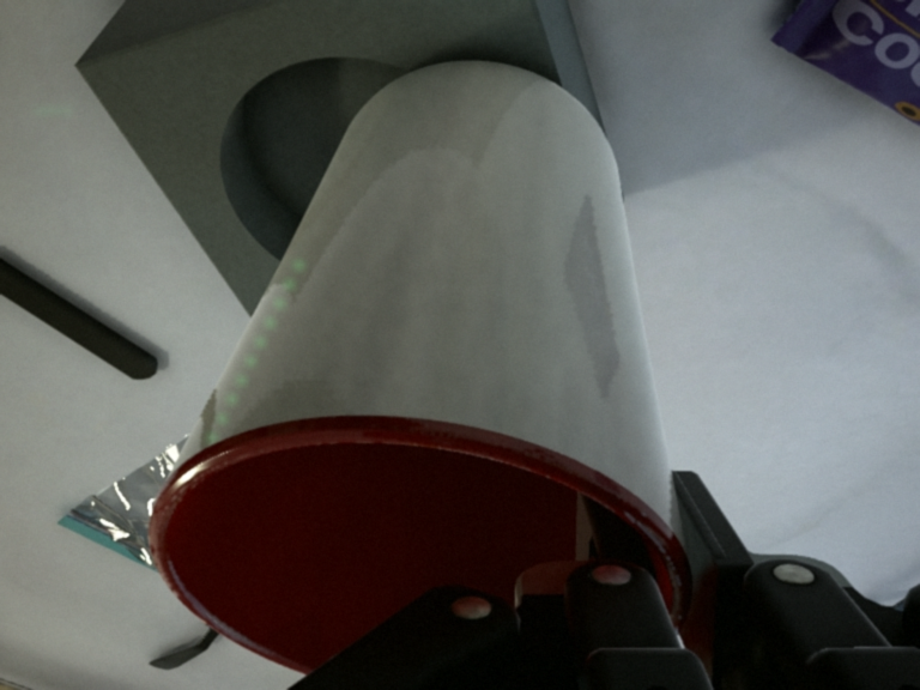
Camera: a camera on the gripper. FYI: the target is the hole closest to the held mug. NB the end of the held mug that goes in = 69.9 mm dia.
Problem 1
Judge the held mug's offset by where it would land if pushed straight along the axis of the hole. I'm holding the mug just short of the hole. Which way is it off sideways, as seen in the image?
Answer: Right.
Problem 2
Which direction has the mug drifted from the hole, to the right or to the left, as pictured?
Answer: It has drifted to the right.
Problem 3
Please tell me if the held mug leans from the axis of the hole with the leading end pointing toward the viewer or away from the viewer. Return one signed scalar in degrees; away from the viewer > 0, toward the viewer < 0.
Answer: -1
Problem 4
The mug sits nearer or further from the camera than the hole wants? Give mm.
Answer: Nearer, 11 mm.
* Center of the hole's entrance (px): [361, 188]
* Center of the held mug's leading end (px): [477, 182]
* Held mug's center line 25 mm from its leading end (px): [467, 251]
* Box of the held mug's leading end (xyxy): [342, 58, 616, 282]
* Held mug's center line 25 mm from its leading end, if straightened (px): [467, 249]
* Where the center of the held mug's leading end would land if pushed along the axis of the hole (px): [478, 178]
